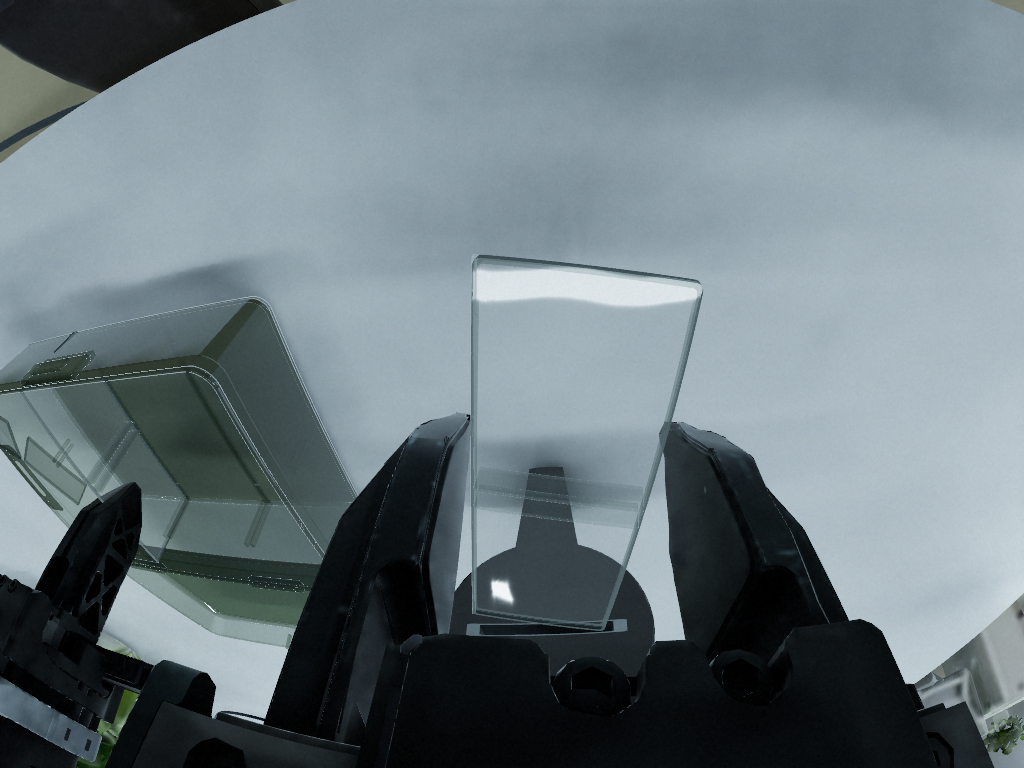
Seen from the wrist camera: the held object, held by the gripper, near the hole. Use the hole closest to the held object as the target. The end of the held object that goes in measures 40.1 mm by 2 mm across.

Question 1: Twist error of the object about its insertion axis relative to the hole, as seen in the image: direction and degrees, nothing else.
clockwise 6°
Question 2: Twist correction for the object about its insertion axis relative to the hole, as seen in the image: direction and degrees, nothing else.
counterclockwise 6°
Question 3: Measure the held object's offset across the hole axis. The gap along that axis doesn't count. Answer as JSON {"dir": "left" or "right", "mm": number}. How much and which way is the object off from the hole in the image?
{"dir": "left", "mm": 1.9}
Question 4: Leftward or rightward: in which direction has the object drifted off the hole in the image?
Leftward
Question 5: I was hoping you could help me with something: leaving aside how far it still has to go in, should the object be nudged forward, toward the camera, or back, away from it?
forward
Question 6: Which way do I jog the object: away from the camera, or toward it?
toward
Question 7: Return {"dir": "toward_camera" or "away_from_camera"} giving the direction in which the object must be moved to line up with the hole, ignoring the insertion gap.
{"dir": "toward_camera"}
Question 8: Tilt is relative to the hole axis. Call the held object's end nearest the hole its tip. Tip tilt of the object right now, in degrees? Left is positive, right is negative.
+10°
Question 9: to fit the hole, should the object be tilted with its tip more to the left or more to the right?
right
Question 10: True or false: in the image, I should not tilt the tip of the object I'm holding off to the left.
True
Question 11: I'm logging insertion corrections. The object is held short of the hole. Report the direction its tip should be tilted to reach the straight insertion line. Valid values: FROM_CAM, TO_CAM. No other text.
FROM_CAM
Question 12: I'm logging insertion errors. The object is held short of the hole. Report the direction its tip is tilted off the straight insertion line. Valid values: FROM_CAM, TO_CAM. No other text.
TO_CAM
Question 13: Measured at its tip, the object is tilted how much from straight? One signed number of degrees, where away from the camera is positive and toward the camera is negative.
-5°
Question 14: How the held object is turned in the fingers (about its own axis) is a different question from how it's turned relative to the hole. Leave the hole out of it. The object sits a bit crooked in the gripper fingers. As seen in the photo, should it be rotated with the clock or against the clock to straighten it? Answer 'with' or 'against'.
against
